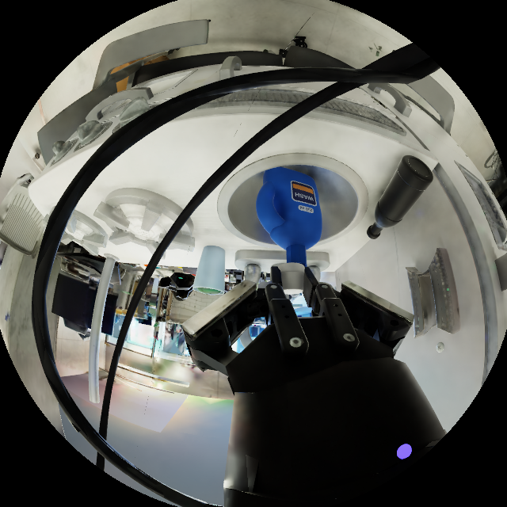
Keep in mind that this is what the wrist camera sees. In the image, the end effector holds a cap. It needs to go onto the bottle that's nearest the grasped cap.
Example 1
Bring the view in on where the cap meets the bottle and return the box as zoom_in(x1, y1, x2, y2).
zoom_in(240, 240, 340, 340)
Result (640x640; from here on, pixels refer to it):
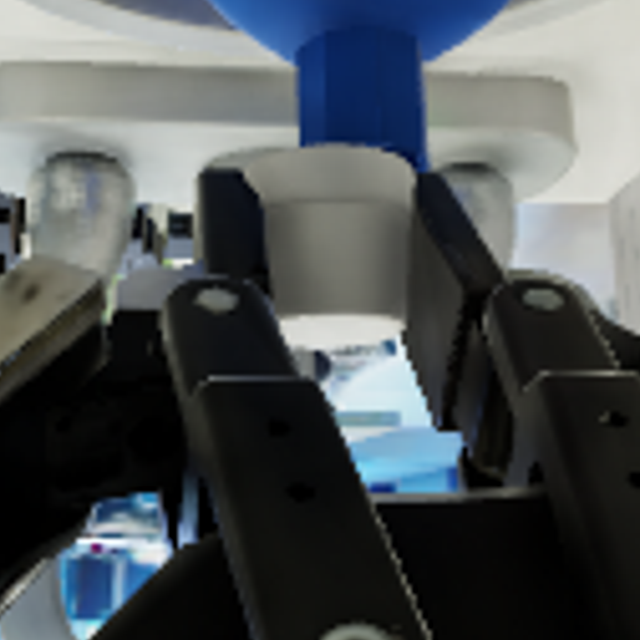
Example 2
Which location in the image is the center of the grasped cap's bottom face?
(326,177)
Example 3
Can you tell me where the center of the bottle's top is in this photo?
(364,167)
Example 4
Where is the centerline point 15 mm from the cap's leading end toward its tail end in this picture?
(329,277)
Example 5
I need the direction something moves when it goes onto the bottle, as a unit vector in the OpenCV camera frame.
[0.05, -0.91, 0.41]
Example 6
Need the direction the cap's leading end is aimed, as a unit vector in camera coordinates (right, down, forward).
[0.05, -0.90, 0.43]
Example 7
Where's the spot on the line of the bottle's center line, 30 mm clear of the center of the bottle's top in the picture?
(370,365)
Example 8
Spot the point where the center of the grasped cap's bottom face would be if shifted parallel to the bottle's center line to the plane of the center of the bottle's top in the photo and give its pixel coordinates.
(325,155)
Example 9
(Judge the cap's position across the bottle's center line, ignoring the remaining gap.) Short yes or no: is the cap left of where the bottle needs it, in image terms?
Yes
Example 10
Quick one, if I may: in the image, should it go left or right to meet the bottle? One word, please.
right
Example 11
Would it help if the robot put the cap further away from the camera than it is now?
Yes
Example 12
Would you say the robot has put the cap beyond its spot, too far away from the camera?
No
